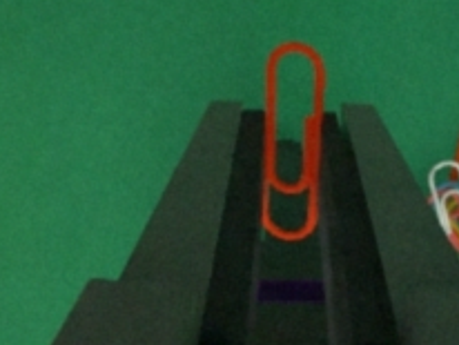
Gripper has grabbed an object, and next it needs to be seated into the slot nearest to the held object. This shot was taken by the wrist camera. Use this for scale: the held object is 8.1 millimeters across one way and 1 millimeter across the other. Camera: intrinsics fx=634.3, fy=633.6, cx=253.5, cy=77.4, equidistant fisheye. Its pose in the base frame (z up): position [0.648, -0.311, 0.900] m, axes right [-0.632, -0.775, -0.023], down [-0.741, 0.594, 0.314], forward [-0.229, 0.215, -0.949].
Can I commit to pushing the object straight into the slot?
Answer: Not yet. Roll the object 16° counterclockwise, as seen from its tail end. Move the object 2 mm right. Then push it straight in.

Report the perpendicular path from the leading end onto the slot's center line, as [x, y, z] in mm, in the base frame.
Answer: [-1.0, -1.2, 0.2]

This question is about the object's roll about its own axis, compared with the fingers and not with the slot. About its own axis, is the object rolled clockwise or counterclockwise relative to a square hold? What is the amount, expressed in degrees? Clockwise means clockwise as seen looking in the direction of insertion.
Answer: Clockwise, 14°
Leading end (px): (286, 239)
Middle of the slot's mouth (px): (296, 291)
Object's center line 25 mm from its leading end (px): (291, 62)
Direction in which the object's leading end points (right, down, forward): [0.00, 0.95, 0.31]
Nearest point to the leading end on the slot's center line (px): (298, 240)
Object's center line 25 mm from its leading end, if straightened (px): (292, 63)
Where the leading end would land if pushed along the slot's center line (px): (284, 290)
